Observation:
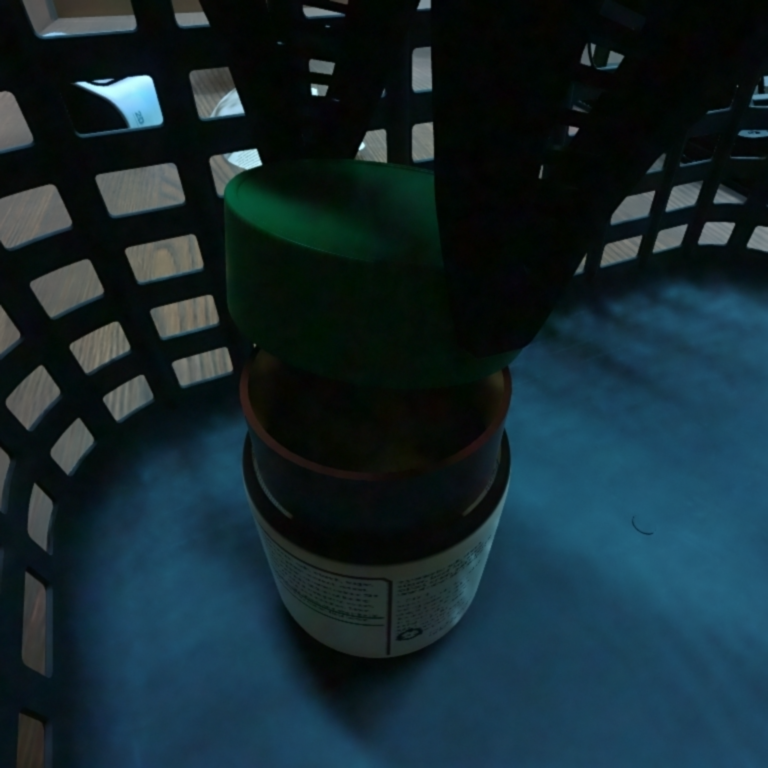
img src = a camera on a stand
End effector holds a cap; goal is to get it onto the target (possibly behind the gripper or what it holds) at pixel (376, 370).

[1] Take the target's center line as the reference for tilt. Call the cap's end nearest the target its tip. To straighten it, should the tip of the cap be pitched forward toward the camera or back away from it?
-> The tip should be pitched back away from the camera.
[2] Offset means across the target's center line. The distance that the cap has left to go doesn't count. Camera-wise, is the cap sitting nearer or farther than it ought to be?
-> farther
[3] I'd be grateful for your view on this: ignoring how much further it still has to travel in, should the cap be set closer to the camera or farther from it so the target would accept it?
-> closer
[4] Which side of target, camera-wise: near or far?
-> Far.
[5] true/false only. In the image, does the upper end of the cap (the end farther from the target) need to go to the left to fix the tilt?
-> true
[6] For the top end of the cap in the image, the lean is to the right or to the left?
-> right
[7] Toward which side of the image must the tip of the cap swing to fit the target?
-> Right
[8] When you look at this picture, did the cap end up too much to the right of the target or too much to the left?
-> right
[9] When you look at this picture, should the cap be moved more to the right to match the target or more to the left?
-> left
